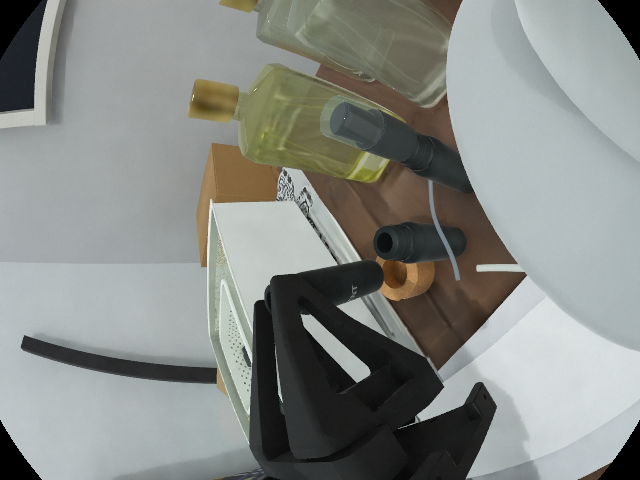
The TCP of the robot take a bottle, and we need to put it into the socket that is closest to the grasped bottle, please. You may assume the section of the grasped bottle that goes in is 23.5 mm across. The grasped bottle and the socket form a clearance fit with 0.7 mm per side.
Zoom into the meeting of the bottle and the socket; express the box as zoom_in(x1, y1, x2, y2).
zoom_in(290, 200, 440, 350)
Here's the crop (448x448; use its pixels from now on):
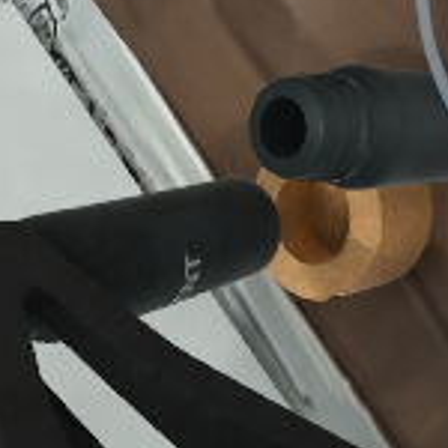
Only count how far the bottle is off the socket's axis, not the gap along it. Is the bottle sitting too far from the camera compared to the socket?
Yes
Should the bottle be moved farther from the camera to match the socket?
No
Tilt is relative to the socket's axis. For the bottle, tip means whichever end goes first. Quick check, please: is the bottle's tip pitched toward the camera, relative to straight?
No
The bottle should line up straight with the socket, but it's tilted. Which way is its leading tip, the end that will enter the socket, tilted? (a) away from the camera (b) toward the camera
a
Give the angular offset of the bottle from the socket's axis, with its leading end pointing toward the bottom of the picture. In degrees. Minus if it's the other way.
-5.4
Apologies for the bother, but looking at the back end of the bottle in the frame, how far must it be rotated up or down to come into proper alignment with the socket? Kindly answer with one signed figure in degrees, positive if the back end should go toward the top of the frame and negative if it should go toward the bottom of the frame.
+5.4°
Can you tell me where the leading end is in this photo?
(243, 225)
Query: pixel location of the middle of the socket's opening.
(311, 216)
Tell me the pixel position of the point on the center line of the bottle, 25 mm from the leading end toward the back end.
(173, 244)
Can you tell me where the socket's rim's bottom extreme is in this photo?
(316, 265)
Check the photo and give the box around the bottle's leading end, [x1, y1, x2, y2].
[204, 176, 284, 273]
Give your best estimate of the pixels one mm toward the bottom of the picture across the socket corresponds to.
3.9
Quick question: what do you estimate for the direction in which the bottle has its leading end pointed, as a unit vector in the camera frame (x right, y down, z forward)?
[0.74, -0.06, 0.67]
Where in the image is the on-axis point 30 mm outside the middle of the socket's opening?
(229, 227)
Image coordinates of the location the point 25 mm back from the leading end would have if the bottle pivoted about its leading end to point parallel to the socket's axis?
(162, 234)
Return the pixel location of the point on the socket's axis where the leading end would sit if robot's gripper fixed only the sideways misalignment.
(249, 224)
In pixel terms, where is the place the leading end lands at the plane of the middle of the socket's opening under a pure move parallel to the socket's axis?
(305, 216)
